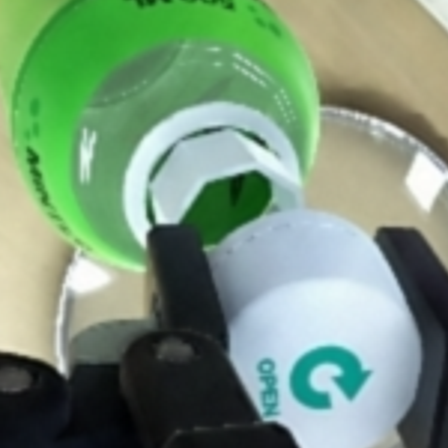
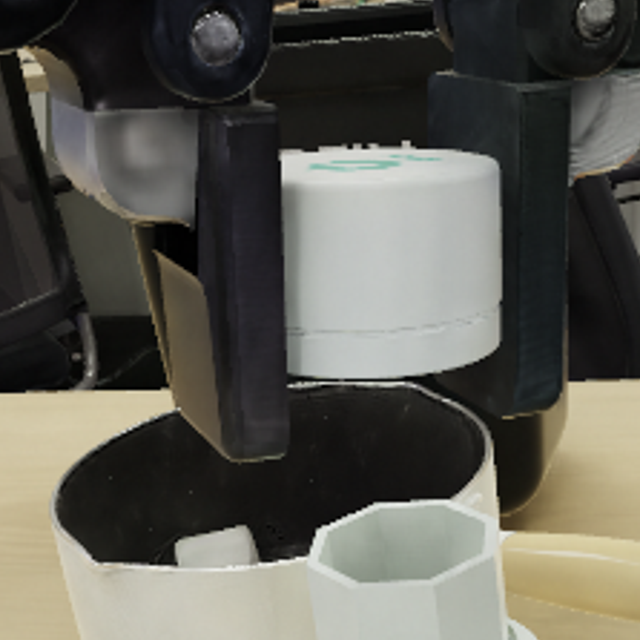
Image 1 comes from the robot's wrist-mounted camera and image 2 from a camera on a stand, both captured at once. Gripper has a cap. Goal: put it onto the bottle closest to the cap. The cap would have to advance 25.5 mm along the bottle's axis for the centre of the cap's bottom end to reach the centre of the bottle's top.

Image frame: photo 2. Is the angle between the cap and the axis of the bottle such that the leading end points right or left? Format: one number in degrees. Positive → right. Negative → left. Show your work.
Leading end at x=370, y=346
20 mm back along its center line: x=365, y=168
If it were straight, that would be at x=348, y=172
The difference has a component of 17.4 px right
At about 9.13 px/mm, that's 17.4 / 9.13 = 1.9 mm
Its tail end leans asin(1.9 / 20) = 5° that way, so its leading end points left
Answer: -5
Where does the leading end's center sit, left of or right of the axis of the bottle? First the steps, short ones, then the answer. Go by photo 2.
Leading end at x=370, y=346, bottle at x=401, y=541
Gap along the axis ≈ 25.5 mm
Pushed straight on, it lands at x=394, y=542
Its miss has a component of 7.3 px left
Scale that way ≈ 8.14 px/mm
Offset = 7.3 / 8.14 = 0.9 mm
Answer: Left
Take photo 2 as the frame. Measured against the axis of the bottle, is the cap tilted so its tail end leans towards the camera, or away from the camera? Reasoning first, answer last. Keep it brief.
If it were straight, the cap would be seen about 71° from end-on
It's seen about 77° from end-on
Its tail end leans 77 - 71 = 6° away from the camera, so its leading end points towards the camera
Answer: Away
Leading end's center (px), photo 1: x=291, y=301
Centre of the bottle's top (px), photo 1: x=241, y=231
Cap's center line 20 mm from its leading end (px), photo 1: x=317, y=376
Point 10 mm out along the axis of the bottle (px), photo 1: x=257, y=256
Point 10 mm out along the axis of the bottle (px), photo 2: x=392, y=467
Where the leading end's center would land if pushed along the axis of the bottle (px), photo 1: x=246, y=233
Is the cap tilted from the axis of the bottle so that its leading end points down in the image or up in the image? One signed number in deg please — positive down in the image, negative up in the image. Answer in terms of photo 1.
-3
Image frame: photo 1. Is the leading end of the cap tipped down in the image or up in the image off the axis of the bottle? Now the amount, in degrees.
Up, 3 deg
